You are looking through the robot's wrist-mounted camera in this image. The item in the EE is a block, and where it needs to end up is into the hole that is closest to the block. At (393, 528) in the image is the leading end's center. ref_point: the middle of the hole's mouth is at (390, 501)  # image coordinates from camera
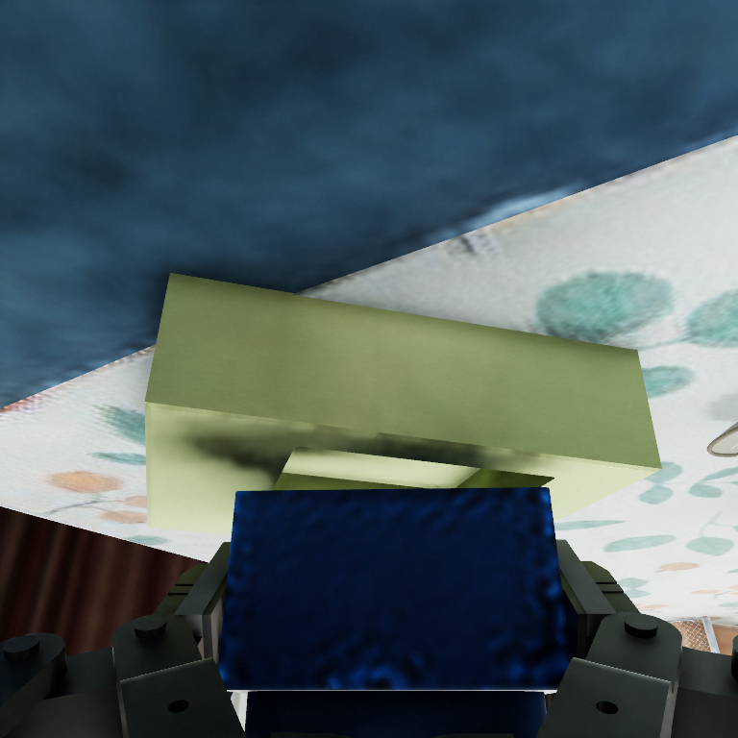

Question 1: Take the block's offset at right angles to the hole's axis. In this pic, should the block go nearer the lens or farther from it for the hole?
Farther

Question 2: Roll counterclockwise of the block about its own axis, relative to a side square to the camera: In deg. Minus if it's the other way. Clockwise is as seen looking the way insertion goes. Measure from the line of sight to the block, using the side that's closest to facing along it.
+0.5

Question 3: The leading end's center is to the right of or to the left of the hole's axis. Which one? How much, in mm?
0.7 mm right

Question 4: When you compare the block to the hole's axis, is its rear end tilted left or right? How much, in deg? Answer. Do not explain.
0.8 deg right

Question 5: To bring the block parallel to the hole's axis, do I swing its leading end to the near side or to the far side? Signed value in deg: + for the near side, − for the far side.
-0.7

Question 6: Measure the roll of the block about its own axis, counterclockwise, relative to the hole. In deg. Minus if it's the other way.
+18.9

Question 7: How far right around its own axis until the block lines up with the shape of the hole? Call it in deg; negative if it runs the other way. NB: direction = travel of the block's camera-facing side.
+18.9

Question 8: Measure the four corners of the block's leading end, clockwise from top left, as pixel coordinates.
(234, 490), (550, 487), (506, 555), (284, 557)

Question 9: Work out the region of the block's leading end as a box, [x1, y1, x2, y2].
[234, 487, 550, 557]

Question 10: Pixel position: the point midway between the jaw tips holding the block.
(393, 582)

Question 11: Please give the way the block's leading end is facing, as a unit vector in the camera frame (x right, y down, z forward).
[0.00, -0.88, 0.47]

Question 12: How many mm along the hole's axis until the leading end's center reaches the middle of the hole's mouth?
11.8 mm

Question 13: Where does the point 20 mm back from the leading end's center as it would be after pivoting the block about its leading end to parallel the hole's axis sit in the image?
(393, 615)

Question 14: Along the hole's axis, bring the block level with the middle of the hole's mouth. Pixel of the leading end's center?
(392, 482)
